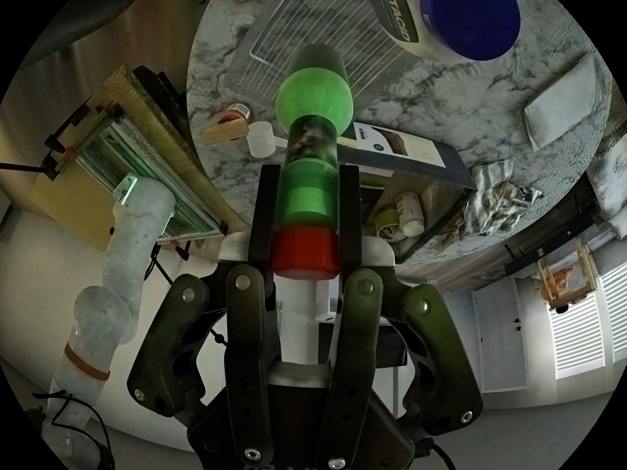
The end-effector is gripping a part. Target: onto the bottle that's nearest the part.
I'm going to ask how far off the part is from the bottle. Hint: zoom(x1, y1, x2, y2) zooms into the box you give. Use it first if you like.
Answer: zoom(250, 180, 370, 300)
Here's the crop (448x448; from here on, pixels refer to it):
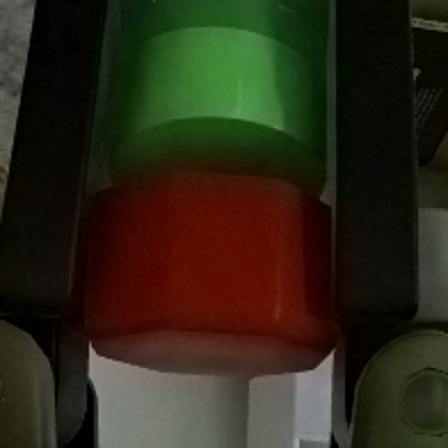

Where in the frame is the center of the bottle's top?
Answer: (216, 181)

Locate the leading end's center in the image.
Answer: (216, 220)

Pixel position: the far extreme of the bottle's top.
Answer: (213, 234)

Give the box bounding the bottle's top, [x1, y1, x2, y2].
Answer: [106, 115, 327, 234]

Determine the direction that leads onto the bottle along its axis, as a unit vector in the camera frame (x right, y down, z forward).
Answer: [0.03, -0.86, 0.51]

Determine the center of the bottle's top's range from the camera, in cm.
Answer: 8.7 cm

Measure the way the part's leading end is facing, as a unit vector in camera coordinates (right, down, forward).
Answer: [0.04, -0.93, 0.37]

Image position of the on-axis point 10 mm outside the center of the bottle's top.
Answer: (211, 272)

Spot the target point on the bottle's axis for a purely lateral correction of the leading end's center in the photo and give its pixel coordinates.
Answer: (214, 219)

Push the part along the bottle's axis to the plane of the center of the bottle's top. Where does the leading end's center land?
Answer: (218, 182)

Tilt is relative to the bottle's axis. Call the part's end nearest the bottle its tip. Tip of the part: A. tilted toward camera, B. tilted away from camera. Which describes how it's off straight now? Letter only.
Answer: A

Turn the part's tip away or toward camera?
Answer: away

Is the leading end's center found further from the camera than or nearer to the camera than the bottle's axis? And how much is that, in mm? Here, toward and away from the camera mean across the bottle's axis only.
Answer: 0.1 mm further

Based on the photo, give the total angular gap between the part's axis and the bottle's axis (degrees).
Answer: 8.8
